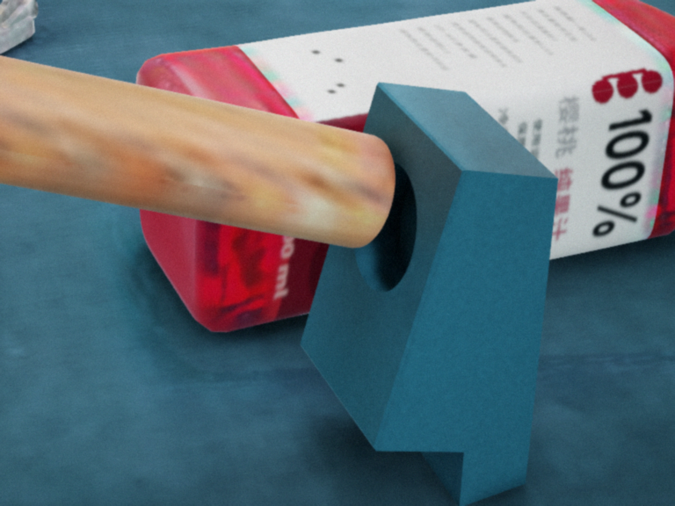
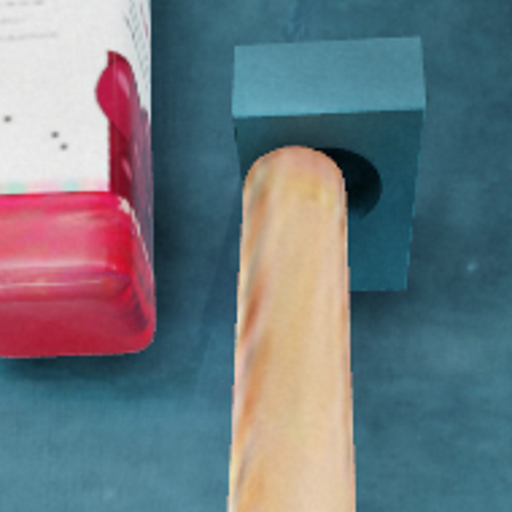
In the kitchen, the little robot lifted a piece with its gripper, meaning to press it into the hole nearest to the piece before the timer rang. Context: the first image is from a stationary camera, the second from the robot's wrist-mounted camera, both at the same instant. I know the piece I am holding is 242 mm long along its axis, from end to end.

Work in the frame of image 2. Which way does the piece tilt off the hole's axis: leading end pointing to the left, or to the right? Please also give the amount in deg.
left, 0.1°
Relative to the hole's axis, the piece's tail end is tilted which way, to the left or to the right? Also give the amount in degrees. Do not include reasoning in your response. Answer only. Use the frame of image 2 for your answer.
right, 0.1°
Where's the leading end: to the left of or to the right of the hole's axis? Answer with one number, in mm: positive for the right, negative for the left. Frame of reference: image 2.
-8
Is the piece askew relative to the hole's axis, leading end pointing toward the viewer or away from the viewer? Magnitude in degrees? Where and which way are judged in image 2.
away, 6.3°
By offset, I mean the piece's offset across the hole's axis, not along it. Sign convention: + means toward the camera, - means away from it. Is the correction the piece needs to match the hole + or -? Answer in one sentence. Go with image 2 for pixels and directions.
The correction is -.
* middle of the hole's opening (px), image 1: [383, 227]
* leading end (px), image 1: [366, 193]
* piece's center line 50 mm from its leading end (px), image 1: [167, 153]
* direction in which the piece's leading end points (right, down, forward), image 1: [0.85, 0.15, 0.50]
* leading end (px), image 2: [294, 186]
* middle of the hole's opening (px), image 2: [325, 190]
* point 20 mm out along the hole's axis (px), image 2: [326, 251]
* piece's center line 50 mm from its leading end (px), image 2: [293, 335]
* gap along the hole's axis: 2 mm
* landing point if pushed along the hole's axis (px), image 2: [294, 179]
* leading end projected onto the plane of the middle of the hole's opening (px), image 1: [375, 193]
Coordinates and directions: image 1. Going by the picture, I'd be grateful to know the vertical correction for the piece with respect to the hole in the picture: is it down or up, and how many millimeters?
Down, 7 mm
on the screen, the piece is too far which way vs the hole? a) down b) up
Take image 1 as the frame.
b
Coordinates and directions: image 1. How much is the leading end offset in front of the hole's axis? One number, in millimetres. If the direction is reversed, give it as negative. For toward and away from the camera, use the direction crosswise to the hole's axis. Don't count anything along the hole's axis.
-5
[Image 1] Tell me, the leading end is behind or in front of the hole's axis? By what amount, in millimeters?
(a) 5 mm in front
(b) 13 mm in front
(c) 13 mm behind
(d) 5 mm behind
d
